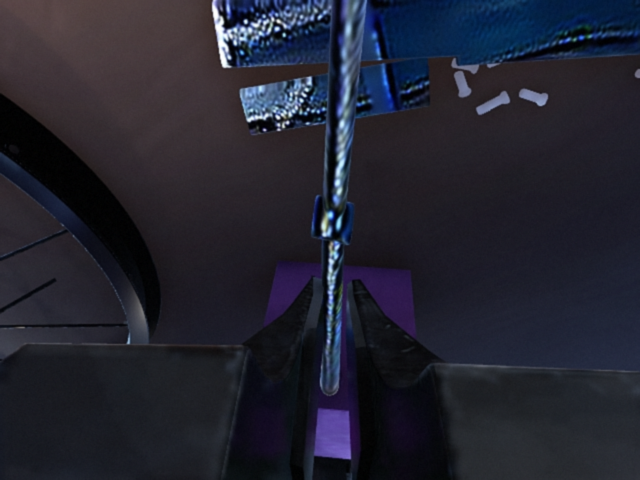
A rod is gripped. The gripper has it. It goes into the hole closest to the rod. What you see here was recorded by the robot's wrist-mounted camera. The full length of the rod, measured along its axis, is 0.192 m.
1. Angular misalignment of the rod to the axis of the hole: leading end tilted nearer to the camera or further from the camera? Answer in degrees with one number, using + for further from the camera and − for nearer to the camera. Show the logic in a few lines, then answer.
Leading end at (329,385)
50 mm back along its center line: (334,313)
If it were straight, that would be at (333,313)
The difference has a component of 0.3 px nearer to the camera
At about 2.36 px/mm, that's 0.3 / 2.36 = 0.1 mm
Its rear end leans asin(0.1 / 50) = 0° that way
Answer: 0

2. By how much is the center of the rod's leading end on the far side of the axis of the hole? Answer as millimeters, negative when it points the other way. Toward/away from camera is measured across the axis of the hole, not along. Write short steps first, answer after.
Leading end at (329,385), hole at (330,378)
Gap along the axis ≈ 5.5 mm
Pushed straight in, it lands at (329,391)
Its miss has a component of 13.5 px nearer to the camera
Scale that way ≈ 2.13 px/mm
Offset = 13.5 / 2.13 = 6.3 mm
Answer: -6.3

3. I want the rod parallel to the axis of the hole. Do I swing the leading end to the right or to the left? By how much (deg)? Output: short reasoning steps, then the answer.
Leading end at (329,385)
50 mm back along its center line: (334,313)
If it were straight, that would be at (333,313)
The difference has a component of 1.2 px to the right
At about 2.92 px/mm, that's 1.2 / 2.92 = 0.4 mm
Its rear end leans asin(0.4 / 50) = 0° that way
Answer: 0°

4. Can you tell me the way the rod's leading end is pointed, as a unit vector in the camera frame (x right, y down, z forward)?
[-0.02, 0.73, 0.69]

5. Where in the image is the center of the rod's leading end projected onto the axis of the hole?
(331,372)
